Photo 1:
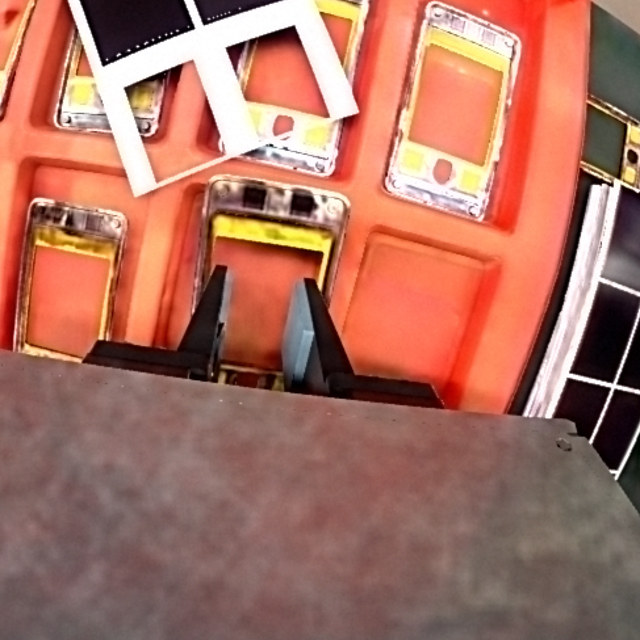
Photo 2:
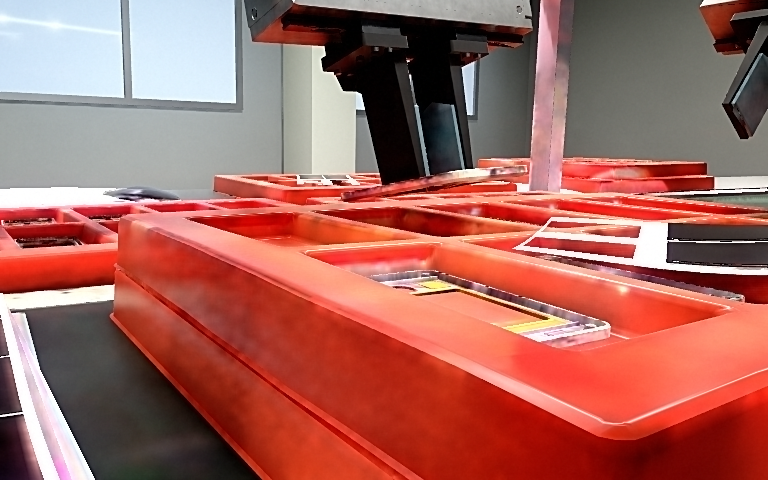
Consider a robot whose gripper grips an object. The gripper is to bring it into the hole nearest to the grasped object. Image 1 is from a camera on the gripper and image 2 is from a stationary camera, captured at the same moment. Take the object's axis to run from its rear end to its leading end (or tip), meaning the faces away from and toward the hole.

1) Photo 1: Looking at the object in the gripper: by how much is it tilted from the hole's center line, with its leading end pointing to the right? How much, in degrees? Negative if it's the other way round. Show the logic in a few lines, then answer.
Leading end at x=258, y=310
10 mm back along its center line: x=259, y=322
If it were straight, that would be at x=258, y=317
The difference has a component of 0.4 px to the right
At about 2.88 px/mm, that's 0.4 / 2.88 = 0.1 mm
Its rear end leans asin(0.1 / 10) = 1° that way, so its leading end points to the left
Answer: -1

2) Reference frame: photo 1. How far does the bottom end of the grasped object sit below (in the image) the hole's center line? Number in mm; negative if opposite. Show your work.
Leading end at x=258, y=310, hole at x=229, y=347
Gap along the axis ≈ 18.5 mm
Pushed straight in, it lands at x=259, y=301
Its miss has a component of 46.0 px toward the top of the picture
Scale that way ≈ 2.37 px/mm
Offset = 46.0 / 2.37 = 19.4 mm
Answer: -19.4

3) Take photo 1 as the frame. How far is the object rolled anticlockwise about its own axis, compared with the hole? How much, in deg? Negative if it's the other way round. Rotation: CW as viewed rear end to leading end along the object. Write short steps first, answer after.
Across its leading end, its midline runs from x=192, y=301 to x=323, y=320
Matched to the hole, that would run from x=193, y=298 to x=322, y=323
So it's rolled about 3° anticlockwise
Answer: 3

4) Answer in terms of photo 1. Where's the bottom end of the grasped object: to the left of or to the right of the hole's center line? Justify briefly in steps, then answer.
Leading end at x=258, y=310, hole at x=229, y=347
Gap along the axis ≈ 18.5 mm
Pushed straight in, it lands at x=259, y=301
Its miss has a component of 30.4 px to the right
Scale that way ≈ 2.44 px/mm
Offset = 30.4 / 2.44 = 12.5 mm
Answer: Right

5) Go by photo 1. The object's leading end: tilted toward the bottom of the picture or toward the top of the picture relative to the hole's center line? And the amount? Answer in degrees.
Up, 11 deg

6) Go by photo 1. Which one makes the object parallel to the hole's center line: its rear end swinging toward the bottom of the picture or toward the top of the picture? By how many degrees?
Up, 11 deg
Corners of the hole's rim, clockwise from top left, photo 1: x=183, y=179, x=340, y=213, x=271, y=487, x=137, y=459
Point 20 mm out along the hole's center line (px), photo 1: x=225, y=362
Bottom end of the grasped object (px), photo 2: x=428, y=189
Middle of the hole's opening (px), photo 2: x=415, y=220
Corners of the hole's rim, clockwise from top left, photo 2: x=309, y=211, x=397, y=206, x=543, y=230, x=441, y=239
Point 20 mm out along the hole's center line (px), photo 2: x=415, y=183
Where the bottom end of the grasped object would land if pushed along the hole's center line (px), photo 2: x=427, y=225
